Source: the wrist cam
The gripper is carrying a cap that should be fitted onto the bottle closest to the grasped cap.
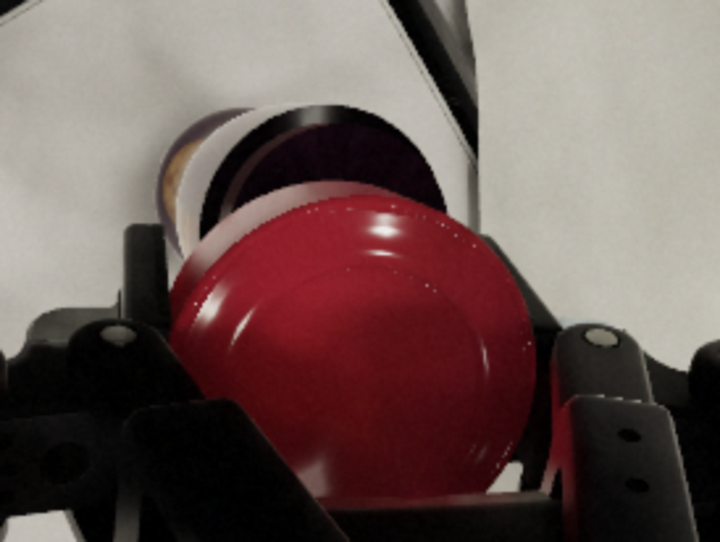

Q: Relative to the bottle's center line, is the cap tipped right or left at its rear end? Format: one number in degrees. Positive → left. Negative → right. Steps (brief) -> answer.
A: Leading end at [326, 348]
20 mm back along its center line: [354, 387]
If it were straight, that would be at [365, 382]
The difference has a component of 9.9 px left
At about 7.44 px/mm, that's 9.9 / 7.44 = 1.3 mm
Its rear end leans asin(1.3 / 20) = 4° that way, so its leading end points right
Answer: +4
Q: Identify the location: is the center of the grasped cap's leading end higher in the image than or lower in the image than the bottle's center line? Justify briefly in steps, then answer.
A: Leading end at [326, 348], bottle at [341, 239]
Gap along the axis ≈ 35.3 mm
Pushed straight on, it lands at [277, 305]
Its miss has a component of 63.7 px toward the bottom of the picture
Scale that way ≈ 5.49 px/mm
Offset = 63.7 / 5.49 = 11.6 mm
Answer: lower
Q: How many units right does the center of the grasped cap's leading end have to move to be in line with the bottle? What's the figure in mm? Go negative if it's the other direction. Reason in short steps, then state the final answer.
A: Leading end at [326, 348], bottle at [341, 239]
Gap along the axis ≈ 35.3 mm
Pushed straight on, it lands at [277, 305]
Its miss has a component of 63.5 px left
Scale that way ≈ 5.38 px/mm
Offset = 63.5 / 5.38 = 11.8 mm
Answer: +11.8
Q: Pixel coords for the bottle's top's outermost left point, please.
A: [225, 242]
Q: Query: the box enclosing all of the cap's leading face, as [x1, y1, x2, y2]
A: [157, 180, 486, 502]
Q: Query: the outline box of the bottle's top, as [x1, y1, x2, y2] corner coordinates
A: [227, 124, 449, 352]
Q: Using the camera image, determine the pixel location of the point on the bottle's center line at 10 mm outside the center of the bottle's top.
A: [357, 246]
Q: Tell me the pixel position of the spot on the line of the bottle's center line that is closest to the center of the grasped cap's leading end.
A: [404, 267]
